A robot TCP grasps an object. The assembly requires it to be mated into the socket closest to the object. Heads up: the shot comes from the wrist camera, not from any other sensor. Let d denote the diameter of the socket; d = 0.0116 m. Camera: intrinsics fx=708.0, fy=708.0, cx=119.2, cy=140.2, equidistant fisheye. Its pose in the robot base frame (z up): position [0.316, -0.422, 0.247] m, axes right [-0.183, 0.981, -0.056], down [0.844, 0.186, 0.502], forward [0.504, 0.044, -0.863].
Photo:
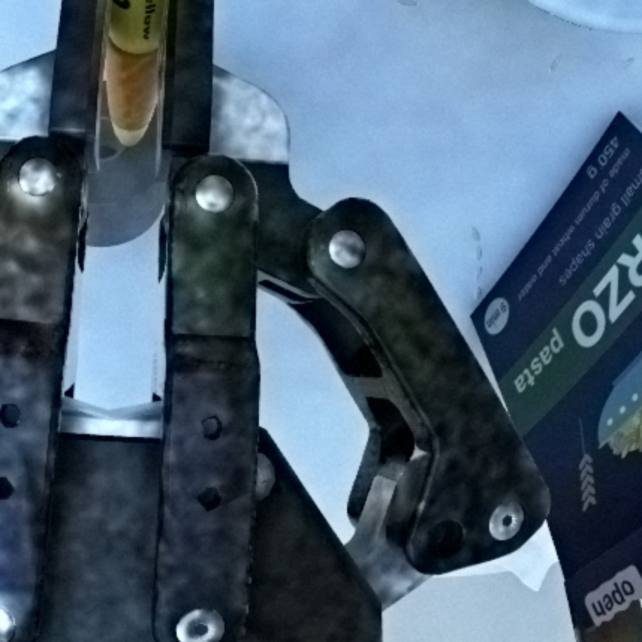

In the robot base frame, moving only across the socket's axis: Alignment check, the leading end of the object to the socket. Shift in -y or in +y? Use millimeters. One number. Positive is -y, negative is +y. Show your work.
Move right ≈ -7.2 mm, along [-0.17, 0.98, -0.06]
Move away from the camera ≈ 0.4 mm, along [-0.46, -0.13, -0.88]
y: -7.2 × 0.98 + 0.4 × -0.13 = -7.1 mm
Answer: +7.1
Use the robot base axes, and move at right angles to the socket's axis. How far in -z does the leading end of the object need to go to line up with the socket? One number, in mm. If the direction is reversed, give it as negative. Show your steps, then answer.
Move right ≈ -7.2 mm, along [-0.17, 0.98, -0.06]
Move away from the camera ≈ 0.4 mm, along [-0.46, -0.13, -0.88]
z: -7.2 × -0.06 + 0.4 × -0.88 = 0.1 mm
Answer: -0.1
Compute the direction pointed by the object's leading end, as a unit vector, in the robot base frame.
[0.80, 0.10, -0.59]
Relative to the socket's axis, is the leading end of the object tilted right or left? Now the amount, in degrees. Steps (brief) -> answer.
Leading end at [128, 137]
50 mm back along its center line: [136, 29]
If it were straight, that would be at [134, 1]
The difference has a component of 1.6 px right
At about 5.29 px/mm, that's 1.6 / 5.29 = 0.3 mm
Its tail end leans asin(0.3 / 50) = 0° that way
Answer: 0°
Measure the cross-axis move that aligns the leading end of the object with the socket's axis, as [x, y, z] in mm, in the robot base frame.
[1.0, -7.1, 0.1]
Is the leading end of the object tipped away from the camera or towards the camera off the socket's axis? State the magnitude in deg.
8° away
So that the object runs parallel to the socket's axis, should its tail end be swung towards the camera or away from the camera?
Away
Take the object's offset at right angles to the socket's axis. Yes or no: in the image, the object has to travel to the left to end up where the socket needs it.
Yes
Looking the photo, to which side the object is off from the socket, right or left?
Right
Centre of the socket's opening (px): [100, 138]
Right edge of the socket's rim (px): [123, 138]
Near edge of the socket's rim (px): [99, 158]
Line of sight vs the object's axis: 24°
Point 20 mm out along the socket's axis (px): [99, 92]
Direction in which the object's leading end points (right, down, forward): [-0.02, 0.40, 0.92]
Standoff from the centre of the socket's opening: 1.4 mm
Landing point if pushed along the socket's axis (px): [128, 140]
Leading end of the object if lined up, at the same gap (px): [100, 135]
